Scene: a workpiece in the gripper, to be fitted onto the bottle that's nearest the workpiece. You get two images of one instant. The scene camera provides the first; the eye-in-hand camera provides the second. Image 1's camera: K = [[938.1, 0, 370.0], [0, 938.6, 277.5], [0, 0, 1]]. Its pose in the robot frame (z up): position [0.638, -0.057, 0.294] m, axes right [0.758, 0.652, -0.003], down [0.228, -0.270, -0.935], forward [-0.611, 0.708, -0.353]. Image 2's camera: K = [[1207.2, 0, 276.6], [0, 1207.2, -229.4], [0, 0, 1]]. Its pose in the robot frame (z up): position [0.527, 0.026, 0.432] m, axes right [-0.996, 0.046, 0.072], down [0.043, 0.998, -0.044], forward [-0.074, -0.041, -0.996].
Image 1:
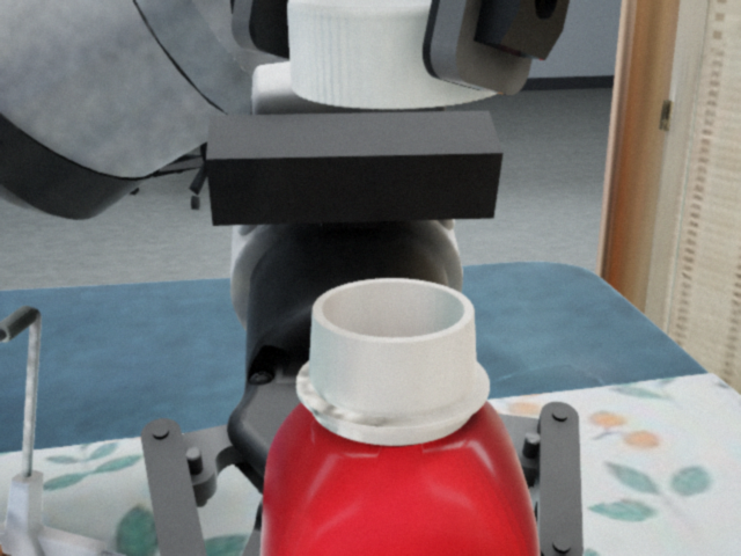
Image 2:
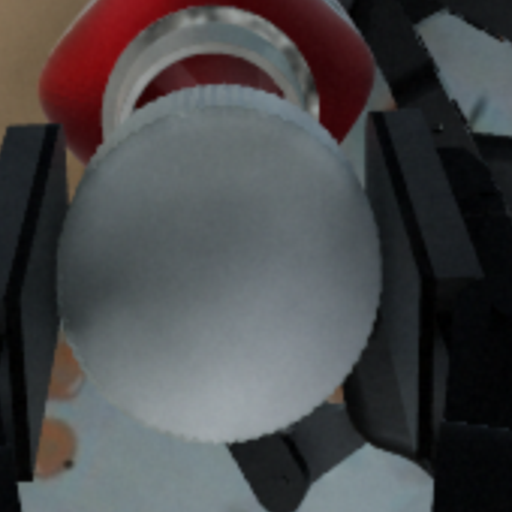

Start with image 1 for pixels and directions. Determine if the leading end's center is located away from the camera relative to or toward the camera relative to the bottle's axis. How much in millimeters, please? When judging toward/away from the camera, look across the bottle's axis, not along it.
away, 1.4 mm
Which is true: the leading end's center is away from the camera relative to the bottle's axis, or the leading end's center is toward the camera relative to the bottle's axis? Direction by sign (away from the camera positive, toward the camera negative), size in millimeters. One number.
1.4
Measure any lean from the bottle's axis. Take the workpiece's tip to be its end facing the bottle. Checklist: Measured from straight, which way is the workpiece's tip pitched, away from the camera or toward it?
The tip is pitched 3.1° away from the camera.
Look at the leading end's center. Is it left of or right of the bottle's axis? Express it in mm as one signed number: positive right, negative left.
1.0
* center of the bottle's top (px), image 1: (393, 306)
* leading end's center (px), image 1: (399, 83)
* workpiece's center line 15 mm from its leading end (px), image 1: (398, 1)
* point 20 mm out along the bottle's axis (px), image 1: (393, 212)
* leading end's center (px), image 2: (219, 236)
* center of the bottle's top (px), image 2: (211, 138)
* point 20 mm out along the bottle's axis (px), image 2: (214, 171)
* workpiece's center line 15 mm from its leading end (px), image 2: (219, 271)
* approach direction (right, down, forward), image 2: [-0.07, 0.04, 1.00]
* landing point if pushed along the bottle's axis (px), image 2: (212, 148)
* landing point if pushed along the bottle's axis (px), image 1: (398, 304)
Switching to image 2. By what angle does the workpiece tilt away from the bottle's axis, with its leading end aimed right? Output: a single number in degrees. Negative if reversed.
1.0
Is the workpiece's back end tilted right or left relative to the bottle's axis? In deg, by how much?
left, 1.0°
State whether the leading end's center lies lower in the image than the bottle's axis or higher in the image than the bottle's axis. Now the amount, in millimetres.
lower, 1.7 mm
